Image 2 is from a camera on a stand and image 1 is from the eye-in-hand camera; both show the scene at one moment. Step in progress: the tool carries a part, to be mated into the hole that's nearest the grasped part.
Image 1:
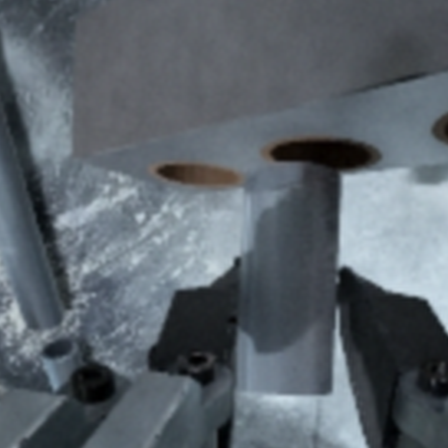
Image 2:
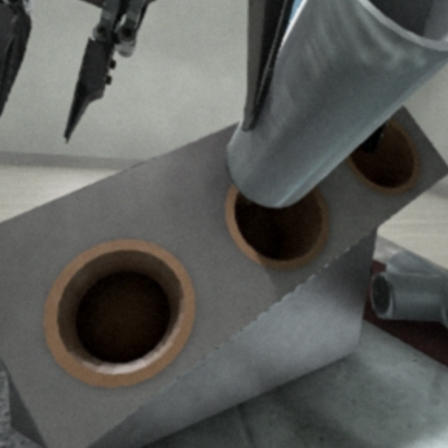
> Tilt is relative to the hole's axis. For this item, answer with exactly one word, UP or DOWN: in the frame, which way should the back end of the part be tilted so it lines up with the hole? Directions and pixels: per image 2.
DOWN
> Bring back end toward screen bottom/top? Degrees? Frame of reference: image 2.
Toward screen bottom, 5°
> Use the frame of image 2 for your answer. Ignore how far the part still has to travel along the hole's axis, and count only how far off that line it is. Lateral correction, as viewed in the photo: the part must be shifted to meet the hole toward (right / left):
Right
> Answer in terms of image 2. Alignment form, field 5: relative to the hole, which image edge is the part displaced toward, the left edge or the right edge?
Left edge
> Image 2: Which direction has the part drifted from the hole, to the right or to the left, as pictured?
It has drifted to the left.
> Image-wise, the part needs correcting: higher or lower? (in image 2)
Lower
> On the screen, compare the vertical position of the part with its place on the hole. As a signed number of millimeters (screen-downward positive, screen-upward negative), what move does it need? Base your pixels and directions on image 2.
+10.0 mm
